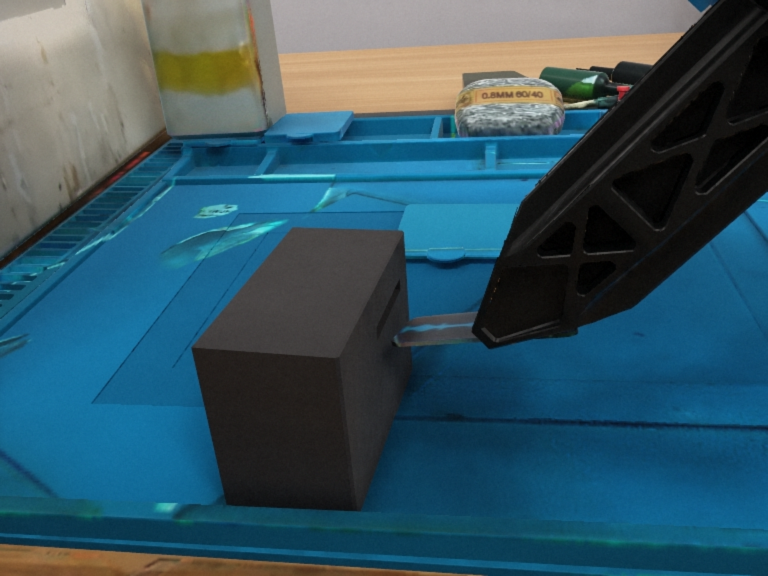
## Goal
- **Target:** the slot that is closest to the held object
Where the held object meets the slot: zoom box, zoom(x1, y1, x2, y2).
zoom(360, 260, 530, 430)
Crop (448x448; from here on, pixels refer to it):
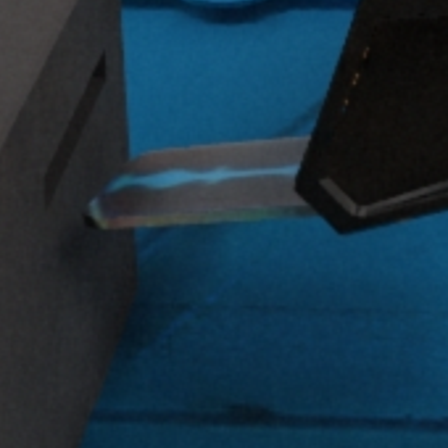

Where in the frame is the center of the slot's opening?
[76, 125]

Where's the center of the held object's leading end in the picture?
[106, 188]

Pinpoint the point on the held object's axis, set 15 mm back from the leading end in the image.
[270, 176]

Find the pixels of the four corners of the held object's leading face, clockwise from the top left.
[135, 151], [137, 161], [74, 228], [72, 217]

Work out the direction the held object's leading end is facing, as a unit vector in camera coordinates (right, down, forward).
[-0.94, 0.09, 0.33]

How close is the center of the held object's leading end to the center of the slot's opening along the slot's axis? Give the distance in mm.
3.1 mm

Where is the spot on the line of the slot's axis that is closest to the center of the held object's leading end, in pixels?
[110, 127]

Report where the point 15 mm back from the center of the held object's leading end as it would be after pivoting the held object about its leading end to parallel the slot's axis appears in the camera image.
[274, 198]

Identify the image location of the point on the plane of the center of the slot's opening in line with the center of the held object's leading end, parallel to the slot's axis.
[72, 186]

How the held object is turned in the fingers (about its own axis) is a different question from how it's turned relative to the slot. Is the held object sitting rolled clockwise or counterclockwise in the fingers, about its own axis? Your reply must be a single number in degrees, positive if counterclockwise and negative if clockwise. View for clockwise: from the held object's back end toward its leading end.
0.7

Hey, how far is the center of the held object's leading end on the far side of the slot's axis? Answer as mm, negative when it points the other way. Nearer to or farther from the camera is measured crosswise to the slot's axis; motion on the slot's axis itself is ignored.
-0.1

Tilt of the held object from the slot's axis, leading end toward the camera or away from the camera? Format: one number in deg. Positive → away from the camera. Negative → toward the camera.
6.2

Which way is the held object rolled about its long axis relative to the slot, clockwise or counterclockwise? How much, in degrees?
clockwise, 13.5 deg

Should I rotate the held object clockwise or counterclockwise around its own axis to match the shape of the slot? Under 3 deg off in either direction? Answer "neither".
counterclockwise

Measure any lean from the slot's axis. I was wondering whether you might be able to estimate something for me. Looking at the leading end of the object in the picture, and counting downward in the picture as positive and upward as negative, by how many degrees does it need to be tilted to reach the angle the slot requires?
-7.3°

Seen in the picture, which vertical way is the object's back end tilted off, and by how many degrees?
Up, 7.3°
